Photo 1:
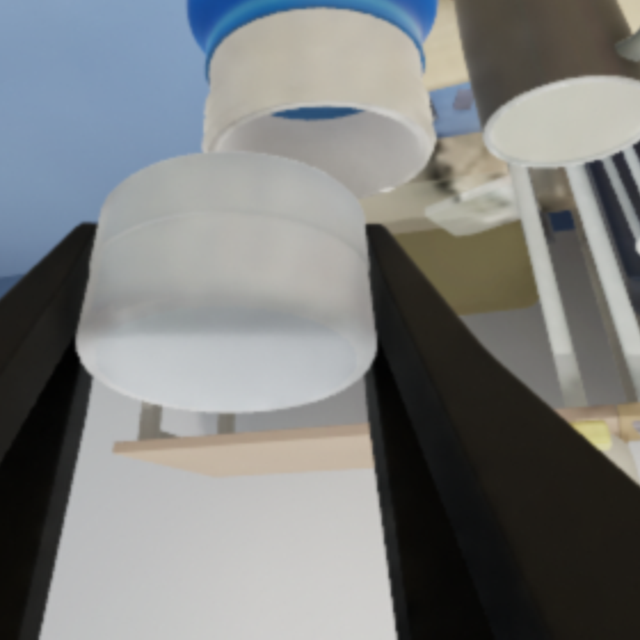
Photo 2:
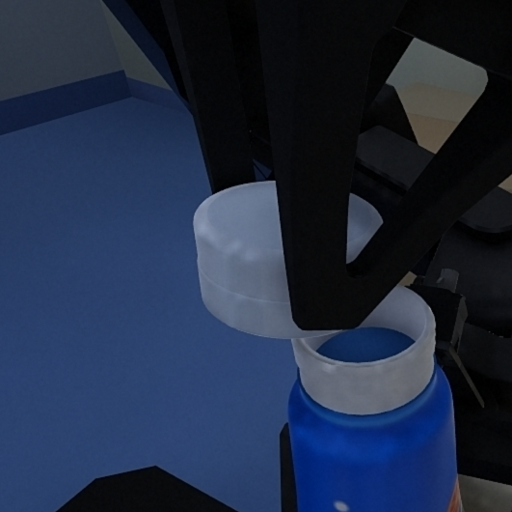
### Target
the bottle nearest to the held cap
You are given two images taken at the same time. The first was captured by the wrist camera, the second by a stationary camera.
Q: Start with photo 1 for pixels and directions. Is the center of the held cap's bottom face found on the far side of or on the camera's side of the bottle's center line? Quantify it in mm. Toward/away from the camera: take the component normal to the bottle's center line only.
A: 11.0 mm to the far side

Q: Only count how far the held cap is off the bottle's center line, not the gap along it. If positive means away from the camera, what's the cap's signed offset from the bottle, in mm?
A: +11.0 mm

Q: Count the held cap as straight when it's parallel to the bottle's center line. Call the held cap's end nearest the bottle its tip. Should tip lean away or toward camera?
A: toward

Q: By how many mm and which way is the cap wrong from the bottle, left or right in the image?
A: 13.1 mm left

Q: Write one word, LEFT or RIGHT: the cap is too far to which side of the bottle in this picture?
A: LEFT
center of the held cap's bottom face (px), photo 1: (233, 226)
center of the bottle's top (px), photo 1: (319, 158)
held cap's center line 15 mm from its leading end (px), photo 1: (229, 325)
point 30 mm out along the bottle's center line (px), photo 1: (330, 385)
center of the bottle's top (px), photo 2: (363, 319)
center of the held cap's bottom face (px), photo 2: (294, 289)
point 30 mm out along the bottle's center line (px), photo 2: (353, 210)
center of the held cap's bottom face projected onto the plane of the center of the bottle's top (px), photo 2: (298, 309)
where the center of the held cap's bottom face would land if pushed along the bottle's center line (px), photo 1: (235, 190)

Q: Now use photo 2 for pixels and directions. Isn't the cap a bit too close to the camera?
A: No

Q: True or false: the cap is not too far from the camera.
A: False
